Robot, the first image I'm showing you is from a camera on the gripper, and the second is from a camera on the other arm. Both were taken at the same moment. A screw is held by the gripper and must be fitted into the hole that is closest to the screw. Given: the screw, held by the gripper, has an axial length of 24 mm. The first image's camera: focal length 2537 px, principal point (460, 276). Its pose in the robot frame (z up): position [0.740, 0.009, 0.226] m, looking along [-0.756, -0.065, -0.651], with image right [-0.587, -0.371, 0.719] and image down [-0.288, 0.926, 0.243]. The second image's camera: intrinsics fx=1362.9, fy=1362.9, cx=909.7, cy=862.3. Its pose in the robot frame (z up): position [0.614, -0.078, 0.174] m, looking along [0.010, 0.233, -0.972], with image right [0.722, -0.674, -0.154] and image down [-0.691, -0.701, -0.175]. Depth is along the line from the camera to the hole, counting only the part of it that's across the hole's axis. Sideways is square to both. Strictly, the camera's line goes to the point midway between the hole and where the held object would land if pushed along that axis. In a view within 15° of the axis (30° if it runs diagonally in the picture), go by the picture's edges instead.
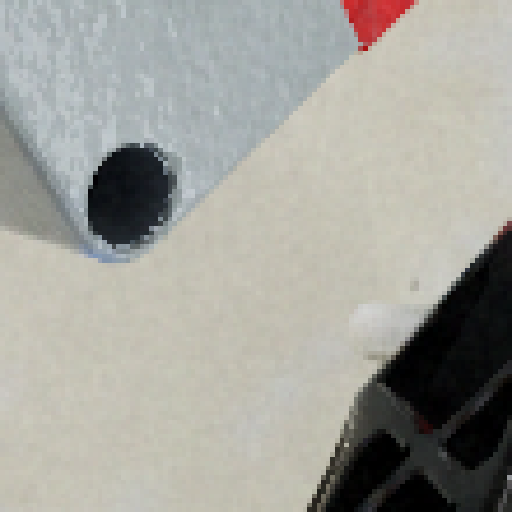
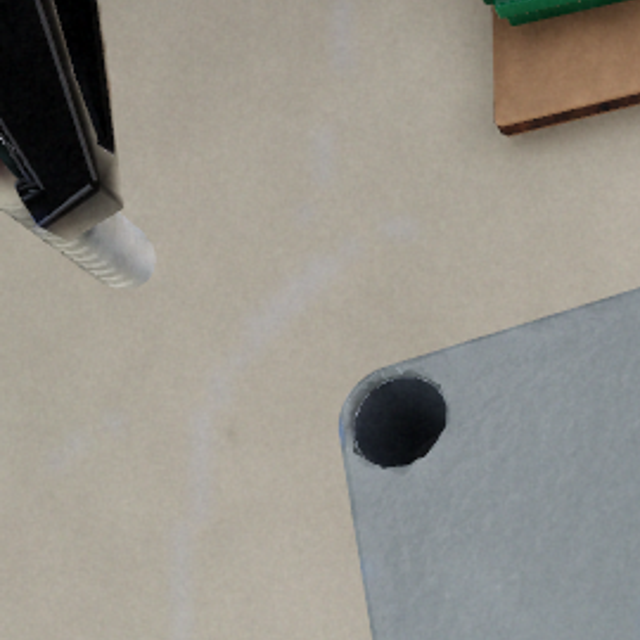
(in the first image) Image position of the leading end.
(361, 330)
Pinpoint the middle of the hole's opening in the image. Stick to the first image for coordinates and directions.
(131, 197)
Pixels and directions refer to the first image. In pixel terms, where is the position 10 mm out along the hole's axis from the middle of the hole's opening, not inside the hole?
(217, 226)
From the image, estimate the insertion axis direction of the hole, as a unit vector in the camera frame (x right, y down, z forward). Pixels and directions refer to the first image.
[-0.72, -0.24, 0.65]
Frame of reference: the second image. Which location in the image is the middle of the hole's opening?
(397, 418)
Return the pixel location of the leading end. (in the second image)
(130, 263)
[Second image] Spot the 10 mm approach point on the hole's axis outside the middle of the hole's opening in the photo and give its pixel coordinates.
(326, 351)
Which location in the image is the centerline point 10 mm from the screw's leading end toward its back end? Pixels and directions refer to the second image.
(27, 183)
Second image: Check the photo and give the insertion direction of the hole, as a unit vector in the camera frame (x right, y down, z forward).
[0.15, 0.17, 0.97]
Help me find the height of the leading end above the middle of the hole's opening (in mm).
22.8 mm
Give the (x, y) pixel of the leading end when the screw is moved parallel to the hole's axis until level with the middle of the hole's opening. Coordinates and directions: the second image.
(330, 433)
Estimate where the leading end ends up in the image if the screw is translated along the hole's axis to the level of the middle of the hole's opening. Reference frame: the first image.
(156, 255)
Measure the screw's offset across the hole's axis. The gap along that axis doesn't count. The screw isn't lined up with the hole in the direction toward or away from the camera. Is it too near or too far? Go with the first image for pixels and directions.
Too far
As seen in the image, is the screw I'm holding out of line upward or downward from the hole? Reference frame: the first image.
downward
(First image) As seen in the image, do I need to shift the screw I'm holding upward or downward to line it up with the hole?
upward
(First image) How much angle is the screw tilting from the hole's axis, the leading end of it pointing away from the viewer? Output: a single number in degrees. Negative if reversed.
-1
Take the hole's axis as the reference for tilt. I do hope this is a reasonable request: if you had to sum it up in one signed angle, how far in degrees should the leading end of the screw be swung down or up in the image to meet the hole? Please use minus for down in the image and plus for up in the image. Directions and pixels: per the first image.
+12°
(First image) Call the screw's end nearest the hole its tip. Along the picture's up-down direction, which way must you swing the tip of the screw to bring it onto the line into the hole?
Upward
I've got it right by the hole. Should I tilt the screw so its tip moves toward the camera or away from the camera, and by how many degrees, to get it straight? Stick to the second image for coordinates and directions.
Tip toward the camera, 12°
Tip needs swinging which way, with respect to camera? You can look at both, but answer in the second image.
Toward the camera.
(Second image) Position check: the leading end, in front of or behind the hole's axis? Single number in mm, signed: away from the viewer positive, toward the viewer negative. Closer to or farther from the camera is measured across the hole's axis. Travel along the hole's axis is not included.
3.7
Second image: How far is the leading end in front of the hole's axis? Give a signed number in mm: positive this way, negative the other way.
-3.7
